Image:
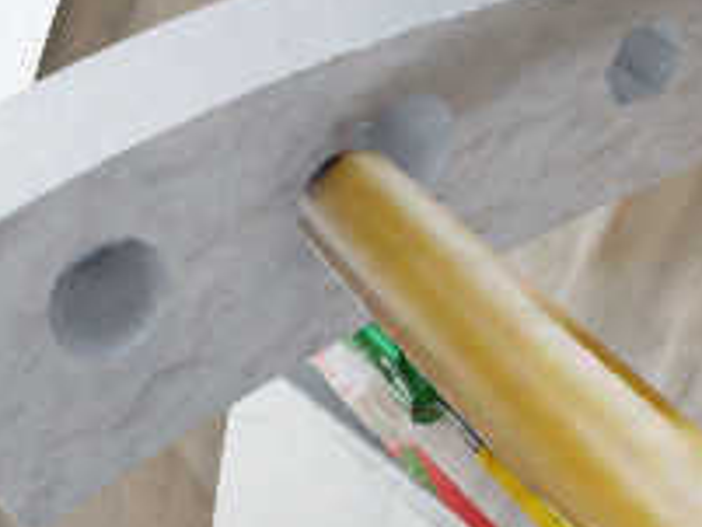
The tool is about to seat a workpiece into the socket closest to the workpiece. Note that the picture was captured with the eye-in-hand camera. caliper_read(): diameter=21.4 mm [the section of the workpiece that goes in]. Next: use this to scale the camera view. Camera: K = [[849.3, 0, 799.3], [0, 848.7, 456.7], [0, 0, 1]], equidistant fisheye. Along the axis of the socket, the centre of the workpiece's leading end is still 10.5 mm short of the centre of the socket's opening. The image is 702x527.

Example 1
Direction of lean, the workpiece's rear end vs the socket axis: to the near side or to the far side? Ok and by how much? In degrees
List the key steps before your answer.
Leading end at (341, 192)
50 mm back along its center line: (491, 350)
If it were straight, that would be at (485, 351)
The difference has a component of 4.3 px to the far side
At about 3.72 px/mm, that's 4.3 / 3.72 = 1.2 mm
Its rear end leans asin(1.2 / 50) = 1° that way, so its leading end points to the near side
Answer: 1° to the far side
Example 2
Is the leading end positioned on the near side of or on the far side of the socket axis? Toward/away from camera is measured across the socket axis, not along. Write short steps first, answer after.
Leading end at (341, 192), socket at (403, 152)
Gap along the axis ≈ 10.5 mm
Pushed straight in, it lands at (318, 166)
Its miss has a component of 49.9 px to the near side
Scale that way ≈ 3.68 px/mm
Offset = 49.9 / 3.68 = 13.6 mm
Answer: Near side
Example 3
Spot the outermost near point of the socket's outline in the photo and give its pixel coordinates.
(371, 116)
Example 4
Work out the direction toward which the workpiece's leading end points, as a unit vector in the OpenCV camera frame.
[-0.73, -0.64, 0.23]
